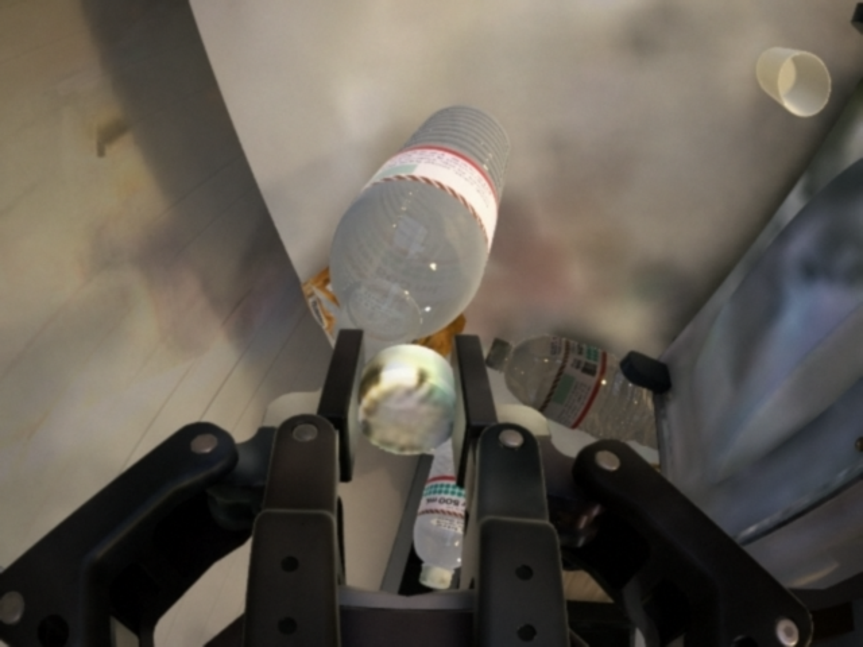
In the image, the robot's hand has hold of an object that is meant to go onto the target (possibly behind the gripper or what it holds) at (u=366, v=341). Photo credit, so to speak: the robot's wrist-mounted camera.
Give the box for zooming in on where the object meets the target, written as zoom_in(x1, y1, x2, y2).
zoom_in(330, 200, 660, 530)
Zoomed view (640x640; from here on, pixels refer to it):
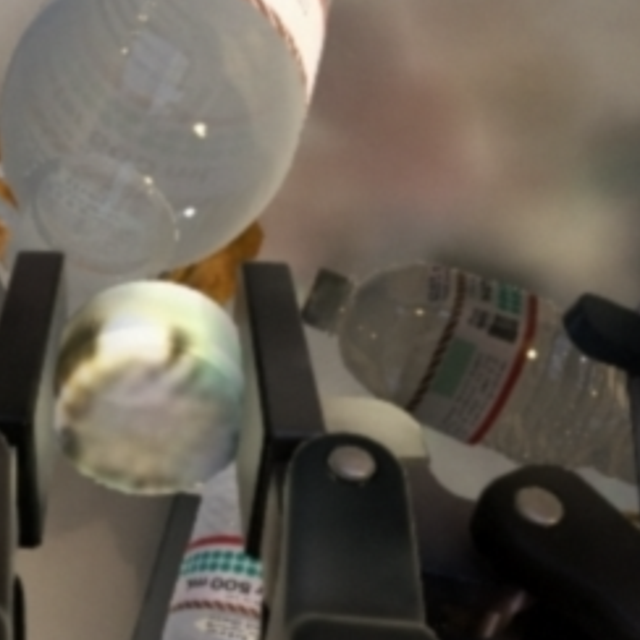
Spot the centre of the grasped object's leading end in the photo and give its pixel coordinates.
[150, 365]
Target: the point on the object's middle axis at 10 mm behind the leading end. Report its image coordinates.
[149, 405]
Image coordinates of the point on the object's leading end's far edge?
[123, 436]
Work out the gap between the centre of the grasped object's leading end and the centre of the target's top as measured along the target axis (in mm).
20
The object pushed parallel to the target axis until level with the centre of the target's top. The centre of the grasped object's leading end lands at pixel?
[184, 270]
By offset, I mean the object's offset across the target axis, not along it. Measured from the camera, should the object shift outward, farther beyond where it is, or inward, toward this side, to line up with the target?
Outward
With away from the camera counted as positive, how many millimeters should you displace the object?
12 mm
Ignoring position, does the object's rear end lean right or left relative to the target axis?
right
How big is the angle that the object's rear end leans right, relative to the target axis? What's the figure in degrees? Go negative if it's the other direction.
7
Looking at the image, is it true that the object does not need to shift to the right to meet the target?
Yes
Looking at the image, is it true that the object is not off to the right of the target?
No
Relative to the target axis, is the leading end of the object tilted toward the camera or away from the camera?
away
